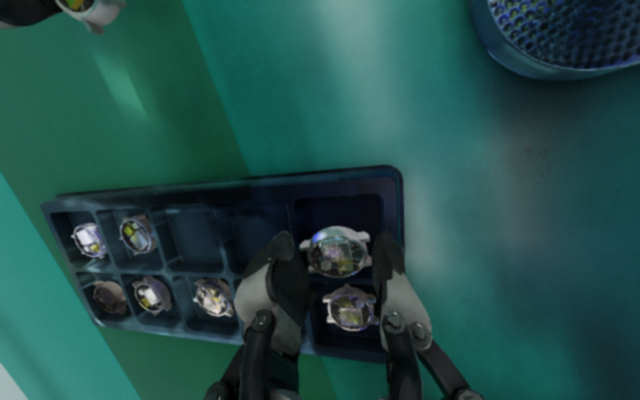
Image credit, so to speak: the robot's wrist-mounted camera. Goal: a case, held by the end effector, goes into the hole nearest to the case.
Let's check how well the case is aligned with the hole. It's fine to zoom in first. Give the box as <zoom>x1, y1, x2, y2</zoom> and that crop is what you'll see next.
<zoom>230, 160, 420, 350</zoom>
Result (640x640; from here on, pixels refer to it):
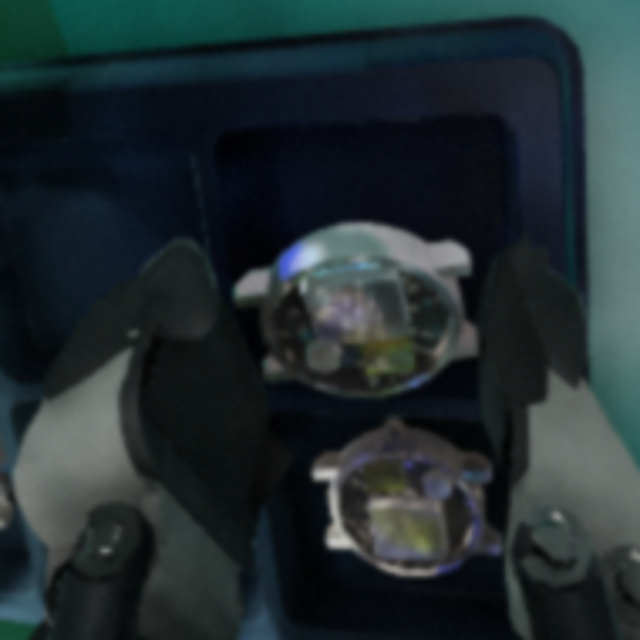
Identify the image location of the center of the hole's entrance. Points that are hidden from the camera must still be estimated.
(368, 266)
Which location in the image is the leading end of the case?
(360, 293)
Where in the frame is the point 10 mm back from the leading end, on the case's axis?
(361, 332)
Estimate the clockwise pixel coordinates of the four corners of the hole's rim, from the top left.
(210, 130), (513, 113), (527, 402), (249, 391)
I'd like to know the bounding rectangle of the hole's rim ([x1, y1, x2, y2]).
[210, 113, 527, 402]
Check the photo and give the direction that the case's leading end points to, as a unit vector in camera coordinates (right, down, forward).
[0.05, -0.52, 0.86]
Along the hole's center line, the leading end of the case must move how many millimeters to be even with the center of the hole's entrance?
14.7 mm
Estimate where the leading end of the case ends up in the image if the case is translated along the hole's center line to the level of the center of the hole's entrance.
(370, 260)
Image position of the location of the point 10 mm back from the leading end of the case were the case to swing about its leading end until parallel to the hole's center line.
(351, 319)
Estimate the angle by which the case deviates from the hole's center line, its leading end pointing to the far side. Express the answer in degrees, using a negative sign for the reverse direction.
-13
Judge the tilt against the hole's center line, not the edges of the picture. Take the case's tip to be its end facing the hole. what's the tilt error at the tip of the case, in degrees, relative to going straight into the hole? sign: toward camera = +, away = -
+13°
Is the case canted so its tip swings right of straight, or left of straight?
Left
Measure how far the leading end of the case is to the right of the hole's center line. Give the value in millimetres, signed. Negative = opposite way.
0.1
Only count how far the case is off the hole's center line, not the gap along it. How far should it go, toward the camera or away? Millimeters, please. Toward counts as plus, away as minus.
-1.4 mm
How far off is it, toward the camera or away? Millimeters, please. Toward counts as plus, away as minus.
+1.4 mm
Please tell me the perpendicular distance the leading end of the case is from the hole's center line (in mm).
1.4 mm
